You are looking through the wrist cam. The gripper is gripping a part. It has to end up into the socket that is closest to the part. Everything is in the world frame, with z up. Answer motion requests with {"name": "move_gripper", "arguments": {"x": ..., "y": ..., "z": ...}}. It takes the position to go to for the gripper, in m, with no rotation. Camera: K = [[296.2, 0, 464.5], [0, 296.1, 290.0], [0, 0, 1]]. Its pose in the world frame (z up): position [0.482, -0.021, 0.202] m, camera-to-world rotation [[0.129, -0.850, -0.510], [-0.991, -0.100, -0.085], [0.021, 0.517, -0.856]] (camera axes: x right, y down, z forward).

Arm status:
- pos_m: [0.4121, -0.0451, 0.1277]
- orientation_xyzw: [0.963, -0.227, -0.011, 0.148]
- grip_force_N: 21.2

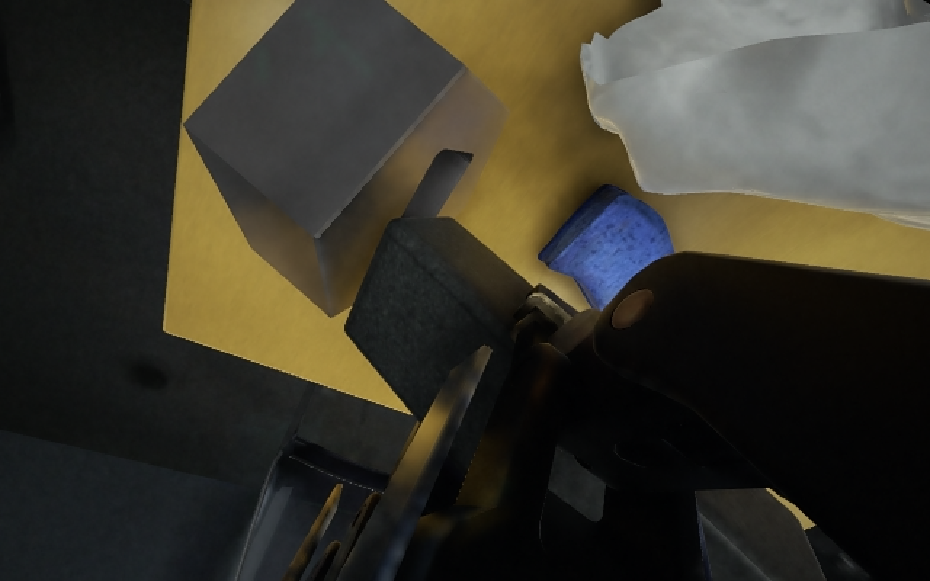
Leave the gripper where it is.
{"name": "move_gripper", "arguments": {"x": 0.4121, "y": -0.0451, "z": 0.1277}}
